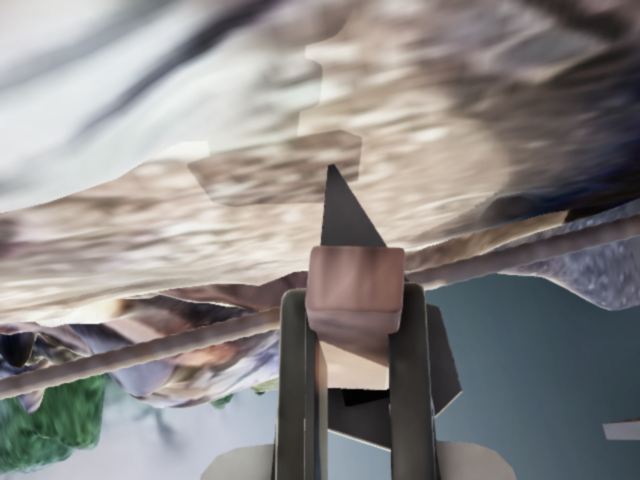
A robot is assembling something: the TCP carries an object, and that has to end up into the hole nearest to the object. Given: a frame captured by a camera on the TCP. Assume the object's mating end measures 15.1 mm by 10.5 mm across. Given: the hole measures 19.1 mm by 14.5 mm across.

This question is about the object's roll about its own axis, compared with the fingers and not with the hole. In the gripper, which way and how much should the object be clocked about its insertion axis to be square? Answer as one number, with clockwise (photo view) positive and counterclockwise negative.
-4°
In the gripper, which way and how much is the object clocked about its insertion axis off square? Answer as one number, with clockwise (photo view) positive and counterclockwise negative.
4°
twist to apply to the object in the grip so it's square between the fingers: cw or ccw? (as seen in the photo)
ccw
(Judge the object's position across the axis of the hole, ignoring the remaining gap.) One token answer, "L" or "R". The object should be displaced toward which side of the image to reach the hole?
R
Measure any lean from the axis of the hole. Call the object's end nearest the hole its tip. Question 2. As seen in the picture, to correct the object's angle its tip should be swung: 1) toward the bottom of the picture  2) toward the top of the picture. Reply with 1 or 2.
2
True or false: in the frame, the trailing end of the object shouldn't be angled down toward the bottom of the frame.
False
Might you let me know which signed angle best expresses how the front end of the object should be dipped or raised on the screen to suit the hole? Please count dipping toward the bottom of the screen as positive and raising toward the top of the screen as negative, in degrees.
-8°
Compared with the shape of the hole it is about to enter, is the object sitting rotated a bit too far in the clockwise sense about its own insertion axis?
Yes
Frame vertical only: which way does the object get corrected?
Toward the top
